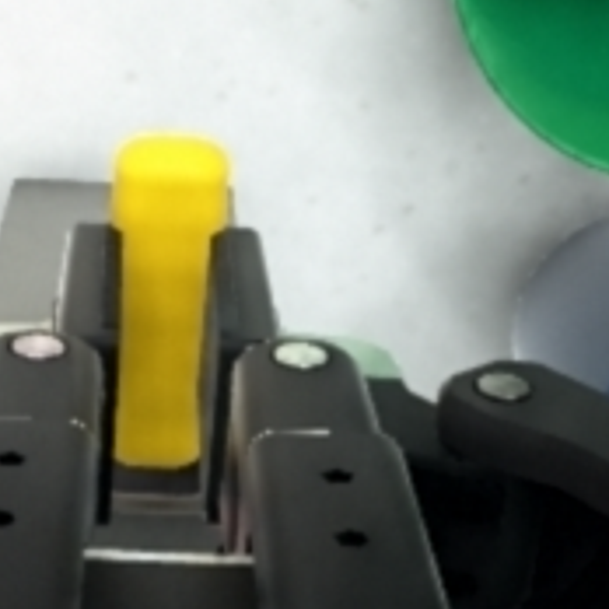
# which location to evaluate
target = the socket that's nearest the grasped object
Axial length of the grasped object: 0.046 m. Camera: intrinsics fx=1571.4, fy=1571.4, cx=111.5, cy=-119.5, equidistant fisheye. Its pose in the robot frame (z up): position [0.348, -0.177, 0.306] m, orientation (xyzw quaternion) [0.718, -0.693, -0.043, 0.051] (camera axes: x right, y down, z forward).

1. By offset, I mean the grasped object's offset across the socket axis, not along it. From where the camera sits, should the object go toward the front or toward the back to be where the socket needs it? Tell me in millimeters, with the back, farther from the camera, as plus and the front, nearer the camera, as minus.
+1.6 mm

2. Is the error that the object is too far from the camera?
No

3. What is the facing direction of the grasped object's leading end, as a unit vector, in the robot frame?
[-0.99, 0.01, -0.14]

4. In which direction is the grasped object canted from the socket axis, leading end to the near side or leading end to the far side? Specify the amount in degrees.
Far side, 8.1°

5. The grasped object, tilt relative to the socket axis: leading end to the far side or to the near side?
Far side

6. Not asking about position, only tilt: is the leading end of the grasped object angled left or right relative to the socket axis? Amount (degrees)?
Left, 1.1°

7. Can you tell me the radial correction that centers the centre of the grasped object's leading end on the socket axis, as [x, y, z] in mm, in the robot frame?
[0.0, -0.6, -1.6]

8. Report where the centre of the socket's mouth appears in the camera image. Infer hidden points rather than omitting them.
[155, 473]

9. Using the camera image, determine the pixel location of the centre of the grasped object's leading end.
[151, 455]

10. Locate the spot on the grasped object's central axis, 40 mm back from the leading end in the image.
[172, 183]

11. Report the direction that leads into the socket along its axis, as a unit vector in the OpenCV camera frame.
[-0.04, 0.99, 0.13]

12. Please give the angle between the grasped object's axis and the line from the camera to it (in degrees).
53.4°

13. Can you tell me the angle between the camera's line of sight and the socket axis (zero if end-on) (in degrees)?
60.8°

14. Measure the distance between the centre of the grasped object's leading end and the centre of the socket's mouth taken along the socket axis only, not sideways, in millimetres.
3.6 mm

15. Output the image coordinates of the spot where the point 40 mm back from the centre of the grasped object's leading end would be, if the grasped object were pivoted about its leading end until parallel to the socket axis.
[166, 165]

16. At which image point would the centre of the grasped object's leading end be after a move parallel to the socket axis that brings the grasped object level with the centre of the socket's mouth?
[150, 479]
